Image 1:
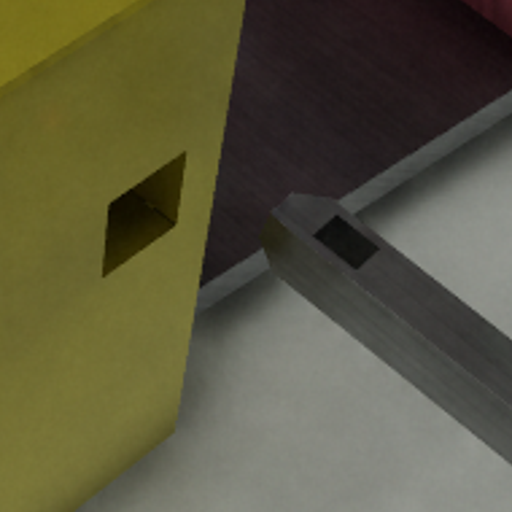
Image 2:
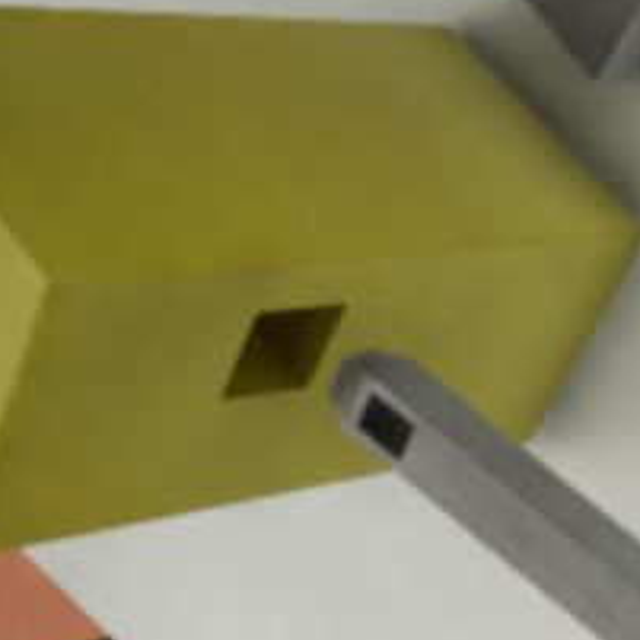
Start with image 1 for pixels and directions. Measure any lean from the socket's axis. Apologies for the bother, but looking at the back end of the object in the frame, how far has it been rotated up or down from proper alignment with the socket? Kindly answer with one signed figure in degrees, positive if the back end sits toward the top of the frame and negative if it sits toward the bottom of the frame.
-2°

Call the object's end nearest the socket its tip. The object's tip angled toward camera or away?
toward

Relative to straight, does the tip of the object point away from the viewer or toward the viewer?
toward

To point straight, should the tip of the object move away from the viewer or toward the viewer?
away

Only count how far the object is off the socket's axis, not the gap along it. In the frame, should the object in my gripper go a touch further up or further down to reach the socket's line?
down

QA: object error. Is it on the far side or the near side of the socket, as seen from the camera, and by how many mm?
Far side, 2.4 mm
